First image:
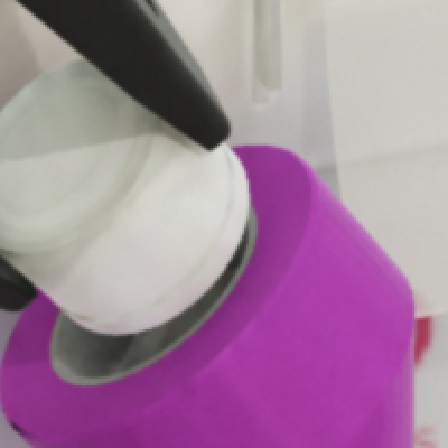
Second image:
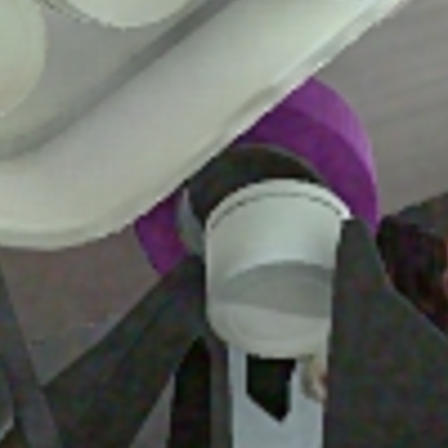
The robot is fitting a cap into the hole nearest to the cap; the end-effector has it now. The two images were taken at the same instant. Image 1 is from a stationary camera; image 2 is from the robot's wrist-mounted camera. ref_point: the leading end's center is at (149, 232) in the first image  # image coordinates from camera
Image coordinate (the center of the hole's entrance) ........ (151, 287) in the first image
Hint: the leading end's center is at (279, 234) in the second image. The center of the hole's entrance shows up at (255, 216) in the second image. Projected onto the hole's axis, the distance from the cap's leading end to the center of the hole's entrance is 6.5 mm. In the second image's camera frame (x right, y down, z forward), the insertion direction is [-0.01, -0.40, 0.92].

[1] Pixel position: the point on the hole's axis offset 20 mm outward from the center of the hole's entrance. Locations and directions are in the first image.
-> (43, 169)

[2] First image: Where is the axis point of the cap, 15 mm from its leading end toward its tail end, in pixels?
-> (74, 166)

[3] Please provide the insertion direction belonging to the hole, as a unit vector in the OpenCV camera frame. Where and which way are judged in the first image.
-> [0.65, 0.68, 0.33]

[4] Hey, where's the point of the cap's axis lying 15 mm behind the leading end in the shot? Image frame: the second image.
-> (284, 299)

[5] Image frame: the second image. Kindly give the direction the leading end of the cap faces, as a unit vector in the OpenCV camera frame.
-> [-0.07, -0.65, 0.76]

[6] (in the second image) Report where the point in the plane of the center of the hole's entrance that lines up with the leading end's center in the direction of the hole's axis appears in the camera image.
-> (280, 217)

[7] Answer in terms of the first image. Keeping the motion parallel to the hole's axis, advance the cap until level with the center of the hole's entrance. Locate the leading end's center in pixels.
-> (184, 270)

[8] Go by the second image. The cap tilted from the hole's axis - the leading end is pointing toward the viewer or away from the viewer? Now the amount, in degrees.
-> Toward, 17 deg

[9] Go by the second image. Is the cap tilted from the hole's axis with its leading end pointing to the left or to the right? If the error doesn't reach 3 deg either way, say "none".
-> Left

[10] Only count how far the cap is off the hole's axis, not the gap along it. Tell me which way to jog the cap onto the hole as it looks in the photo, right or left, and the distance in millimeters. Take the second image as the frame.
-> Left, 5 millimeters

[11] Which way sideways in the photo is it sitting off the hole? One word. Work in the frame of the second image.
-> right
